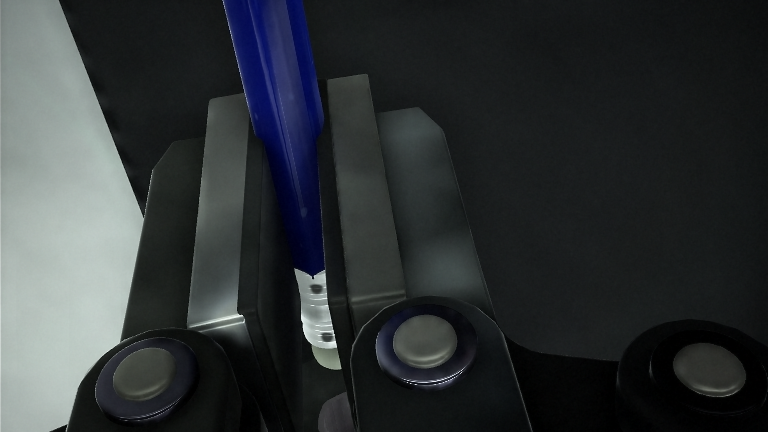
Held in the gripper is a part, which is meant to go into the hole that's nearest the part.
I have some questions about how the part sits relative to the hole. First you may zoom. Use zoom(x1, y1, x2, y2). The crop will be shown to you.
zoom(140, 82, 490, 432)
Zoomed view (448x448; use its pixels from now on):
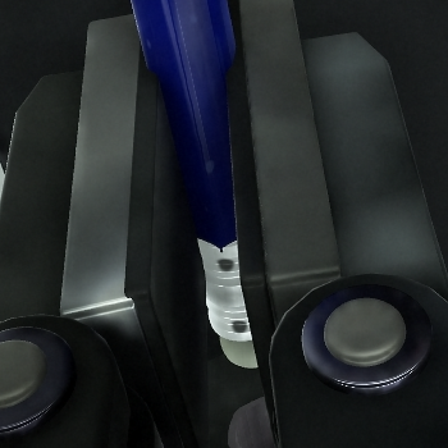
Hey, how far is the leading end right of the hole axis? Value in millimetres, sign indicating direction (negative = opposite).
-0.5
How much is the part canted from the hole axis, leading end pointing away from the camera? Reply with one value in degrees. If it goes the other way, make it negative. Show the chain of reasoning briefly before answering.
If it were straight, the part would be seen about 50° from end-on
It's seen about 45° from end-on
Its tail end leans 50 - 45 = 5° closer to the camera, so its leading end points farther from the camera
Final answer: +5
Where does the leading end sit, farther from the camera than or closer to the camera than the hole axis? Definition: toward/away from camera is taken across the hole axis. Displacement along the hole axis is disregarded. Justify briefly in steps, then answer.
Leading end at (255, 356), hole at (275, 426)
Gap along the axis ≈ 6.5 mm
Pushed straight in, it lands at (266, 405)
Its miss has a component of 22.5 px farther from the camera
Scale that way ≈ 6.91 px/mm
Offset = 22.5 / 6.91 = 3.3 mm
Final answer: Farther
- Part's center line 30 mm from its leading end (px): (201, 102)
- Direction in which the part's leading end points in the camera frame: [0.12, 0.80, 0.59]
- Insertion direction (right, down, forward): [0.13, 0.84, 0.52]
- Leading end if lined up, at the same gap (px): (265, 377)
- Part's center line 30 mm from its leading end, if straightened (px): (199, 87)
